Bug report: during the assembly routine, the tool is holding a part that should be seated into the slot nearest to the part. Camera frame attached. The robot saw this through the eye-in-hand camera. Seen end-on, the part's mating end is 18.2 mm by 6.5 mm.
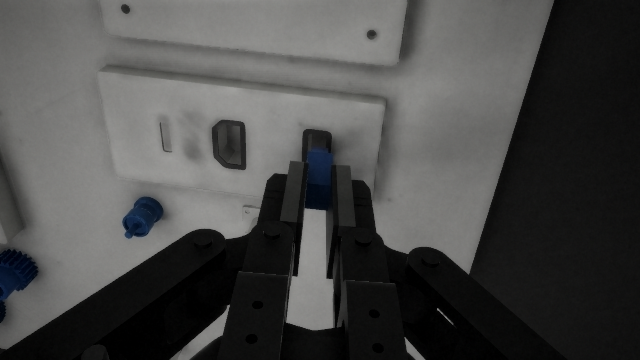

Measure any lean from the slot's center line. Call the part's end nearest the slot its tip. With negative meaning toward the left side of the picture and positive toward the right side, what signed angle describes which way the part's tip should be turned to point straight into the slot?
+6°
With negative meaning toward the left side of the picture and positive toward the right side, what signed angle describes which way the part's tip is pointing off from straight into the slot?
-6°
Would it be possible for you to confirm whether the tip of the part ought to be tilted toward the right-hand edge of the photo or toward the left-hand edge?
It ought to be tilted toward the right-hand edge.
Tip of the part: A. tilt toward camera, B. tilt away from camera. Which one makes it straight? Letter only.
A
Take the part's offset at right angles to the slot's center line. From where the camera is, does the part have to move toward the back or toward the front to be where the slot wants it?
front
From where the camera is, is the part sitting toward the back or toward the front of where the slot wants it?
back
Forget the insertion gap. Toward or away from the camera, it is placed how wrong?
Too far away from the camera
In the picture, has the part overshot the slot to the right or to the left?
It has overshot to the right.
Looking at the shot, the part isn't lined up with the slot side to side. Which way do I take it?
Left
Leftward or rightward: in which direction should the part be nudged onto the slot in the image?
Leftward
